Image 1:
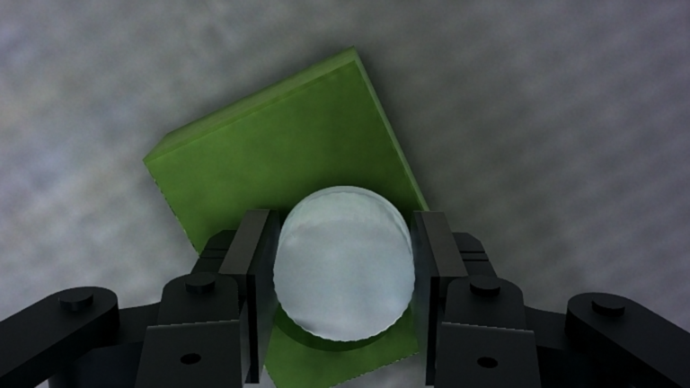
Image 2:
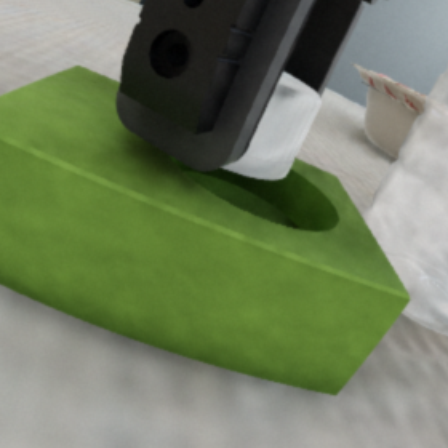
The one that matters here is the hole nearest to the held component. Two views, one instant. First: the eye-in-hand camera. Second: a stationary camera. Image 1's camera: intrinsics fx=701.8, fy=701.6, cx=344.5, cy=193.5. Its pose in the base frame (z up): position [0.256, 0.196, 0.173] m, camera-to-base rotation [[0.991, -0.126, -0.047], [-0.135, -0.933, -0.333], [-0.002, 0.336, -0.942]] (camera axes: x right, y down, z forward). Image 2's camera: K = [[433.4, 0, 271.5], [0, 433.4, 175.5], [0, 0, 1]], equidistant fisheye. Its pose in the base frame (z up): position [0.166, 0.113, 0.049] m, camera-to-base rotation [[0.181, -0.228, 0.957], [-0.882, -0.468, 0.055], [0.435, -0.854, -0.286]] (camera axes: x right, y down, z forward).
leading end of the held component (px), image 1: (344, 248)
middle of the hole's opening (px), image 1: (335, 285)
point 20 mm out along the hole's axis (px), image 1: (334, 329)
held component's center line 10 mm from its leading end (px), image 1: (343, 268)
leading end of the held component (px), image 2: (217, 137)
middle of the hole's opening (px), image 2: (253, 175)
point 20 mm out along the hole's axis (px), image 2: (301, 78)
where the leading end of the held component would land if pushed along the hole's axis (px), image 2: (213, 147)
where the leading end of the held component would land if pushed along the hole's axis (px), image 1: (344, 245)
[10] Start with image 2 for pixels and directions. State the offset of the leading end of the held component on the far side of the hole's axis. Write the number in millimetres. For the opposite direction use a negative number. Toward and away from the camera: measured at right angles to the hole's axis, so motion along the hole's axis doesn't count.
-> 5.2
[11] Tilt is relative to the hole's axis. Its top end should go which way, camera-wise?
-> Away from the camera.
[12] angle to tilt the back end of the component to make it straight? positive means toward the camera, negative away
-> -2°
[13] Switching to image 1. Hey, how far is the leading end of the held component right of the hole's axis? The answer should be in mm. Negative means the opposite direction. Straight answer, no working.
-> 2.0
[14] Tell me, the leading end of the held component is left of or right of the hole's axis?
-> right
